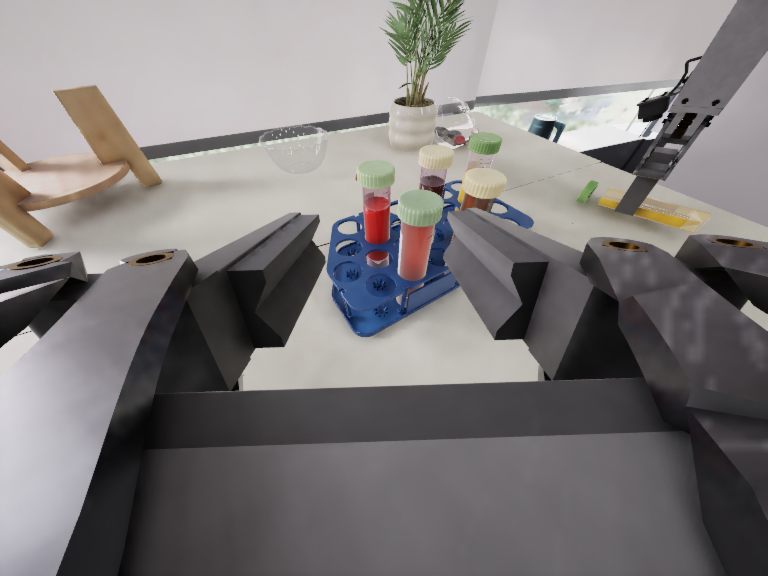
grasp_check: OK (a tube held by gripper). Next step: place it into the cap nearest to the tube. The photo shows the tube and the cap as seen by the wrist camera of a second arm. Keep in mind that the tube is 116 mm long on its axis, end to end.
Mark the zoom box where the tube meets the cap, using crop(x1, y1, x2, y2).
crop(520, 90, 680, 250)
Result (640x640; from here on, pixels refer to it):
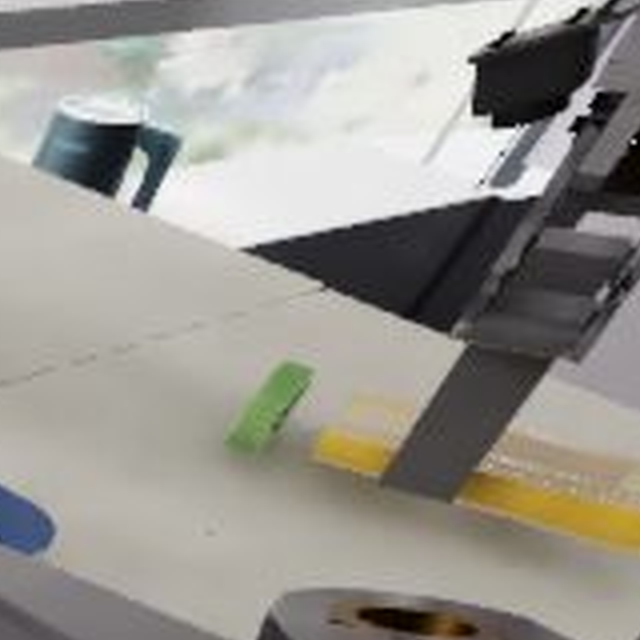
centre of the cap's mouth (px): (285, 413)
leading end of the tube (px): (332, 422)
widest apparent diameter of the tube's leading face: 85 px
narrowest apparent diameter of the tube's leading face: 4 px
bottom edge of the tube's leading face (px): (309, 457)
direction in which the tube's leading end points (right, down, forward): [-0.70, -0.51, 0.50]
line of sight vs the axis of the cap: 86°
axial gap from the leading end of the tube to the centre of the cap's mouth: 16 mm
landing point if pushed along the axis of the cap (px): (289, 407)
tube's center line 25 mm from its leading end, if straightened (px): (404, 448)

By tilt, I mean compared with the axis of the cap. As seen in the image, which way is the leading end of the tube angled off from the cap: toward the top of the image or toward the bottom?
bottom
